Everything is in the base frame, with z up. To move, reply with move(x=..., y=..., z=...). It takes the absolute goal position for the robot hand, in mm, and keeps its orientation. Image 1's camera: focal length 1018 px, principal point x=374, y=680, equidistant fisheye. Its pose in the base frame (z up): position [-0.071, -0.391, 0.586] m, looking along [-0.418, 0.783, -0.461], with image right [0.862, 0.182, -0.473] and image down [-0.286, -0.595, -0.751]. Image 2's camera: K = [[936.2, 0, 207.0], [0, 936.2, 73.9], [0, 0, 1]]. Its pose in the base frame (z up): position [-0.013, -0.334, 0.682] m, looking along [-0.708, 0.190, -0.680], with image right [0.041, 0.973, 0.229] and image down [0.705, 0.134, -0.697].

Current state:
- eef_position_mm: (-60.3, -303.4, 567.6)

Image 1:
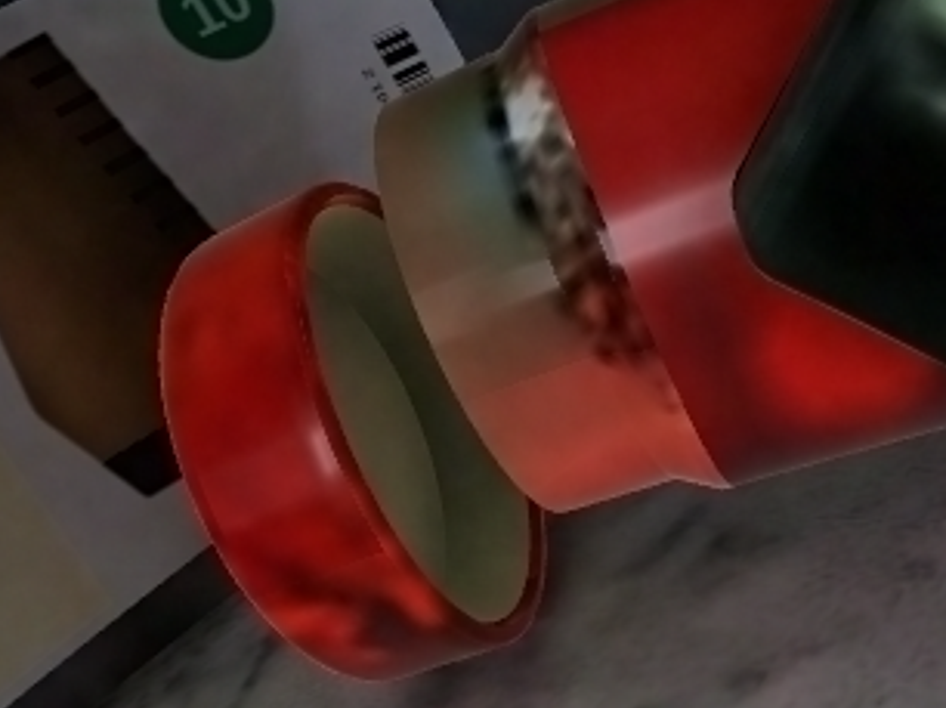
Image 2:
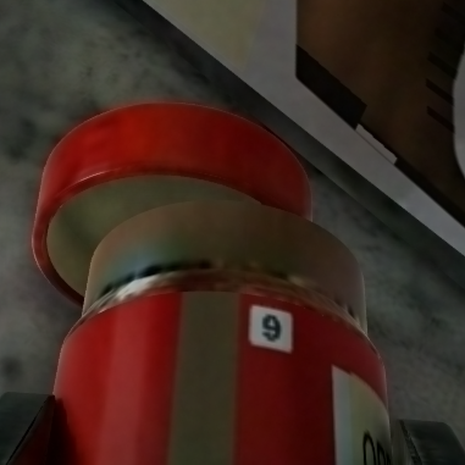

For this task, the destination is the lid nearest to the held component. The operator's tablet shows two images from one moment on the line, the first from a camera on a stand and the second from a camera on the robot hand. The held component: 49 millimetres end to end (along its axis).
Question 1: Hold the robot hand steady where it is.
move(x=-60.3, y=-303.4, z=567.6)
